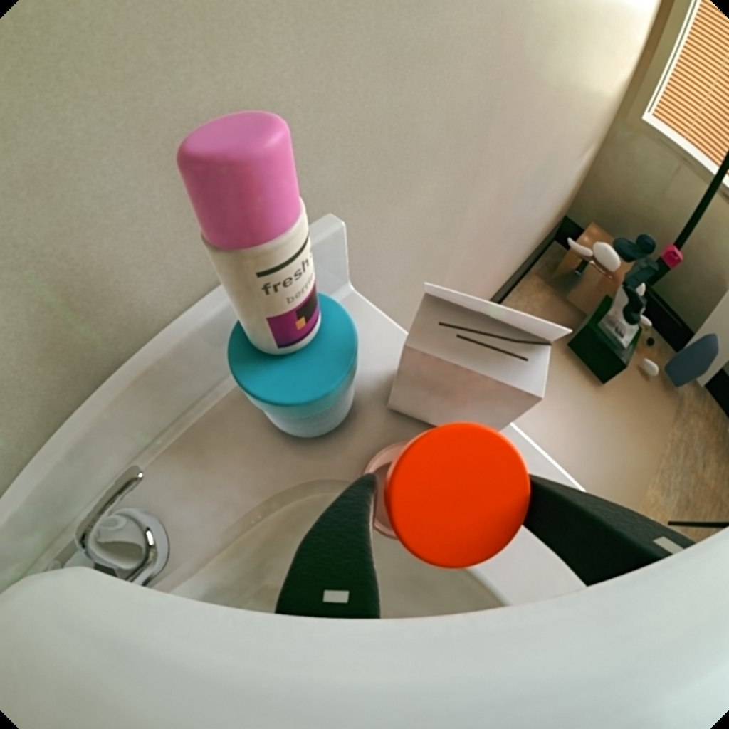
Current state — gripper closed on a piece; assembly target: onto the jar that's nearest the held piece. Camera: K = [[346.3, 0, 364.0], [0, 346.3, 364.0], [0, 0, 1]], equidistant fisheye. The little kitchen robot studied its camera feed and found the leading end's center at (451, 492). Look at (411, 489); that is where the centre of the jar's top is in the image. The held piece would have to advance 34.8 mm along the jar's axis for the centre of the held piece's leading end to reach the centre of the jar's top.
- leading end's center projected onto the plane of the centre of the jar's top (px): (433, 498)
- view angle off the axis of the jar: 10 degrees
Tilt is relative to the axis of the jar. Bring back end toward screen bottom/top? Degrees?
Toward screen top, 11°
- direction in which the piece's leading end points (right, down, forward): [-0.01, 0.26, 0.97]
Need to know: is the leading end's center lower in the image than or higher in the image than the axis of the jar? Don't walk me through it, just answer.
lower
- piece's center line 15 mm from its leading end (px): (461, 496)
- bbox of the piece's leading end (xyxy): [383, 426, 512, 557]
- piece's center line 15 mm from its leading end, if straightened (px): (462, 489)
